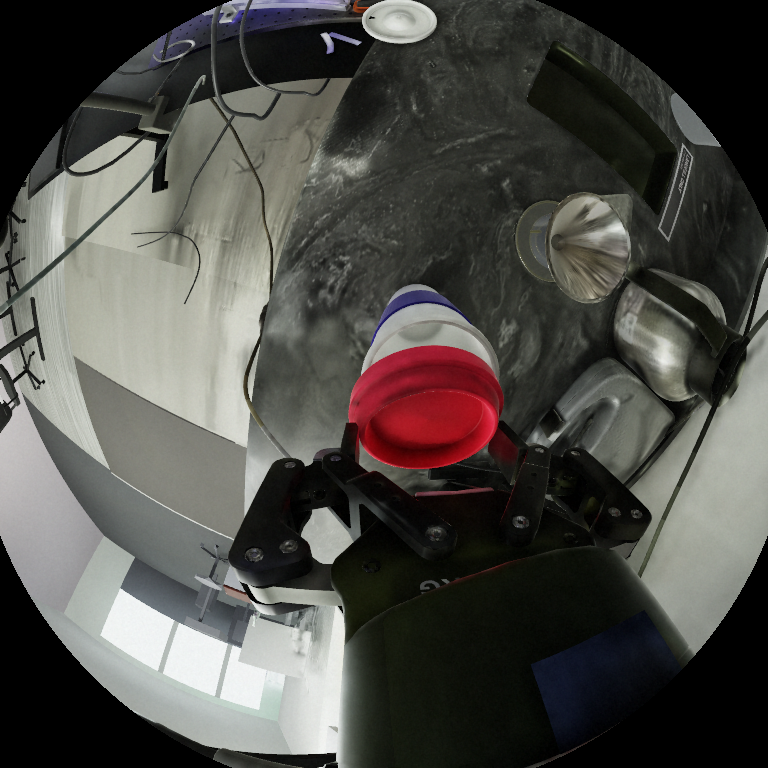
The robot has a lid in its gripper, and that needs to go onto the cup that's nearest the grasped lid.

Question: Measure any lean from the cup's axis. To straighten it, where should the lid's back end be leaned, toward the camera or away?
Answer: It should be leaned toward the camera.
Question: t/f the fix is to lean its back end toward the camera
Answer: true
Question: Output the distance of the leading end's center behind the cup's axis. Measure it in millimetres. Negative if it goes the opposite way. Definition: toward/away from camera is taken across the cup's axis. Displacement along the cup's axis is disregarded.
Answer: 5.1
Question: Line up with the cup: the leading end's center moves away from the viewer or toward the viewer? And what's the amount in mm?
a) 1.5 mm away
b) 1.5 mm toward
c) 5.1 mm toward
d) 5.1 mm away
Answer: c
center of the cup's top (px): [431, 385]
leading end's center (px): [425, 404]
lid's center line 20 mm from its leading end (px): [429, 432]
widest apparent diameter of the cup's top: 140 px
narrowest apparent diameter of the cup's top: 121 px
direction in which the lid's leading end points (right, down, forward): [-0.02, -0.71, 0.71]
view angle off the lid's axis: 50.1°
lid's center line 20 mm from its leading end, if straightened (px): [428, 425]
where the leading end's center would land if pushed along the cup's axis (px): [424, 393]
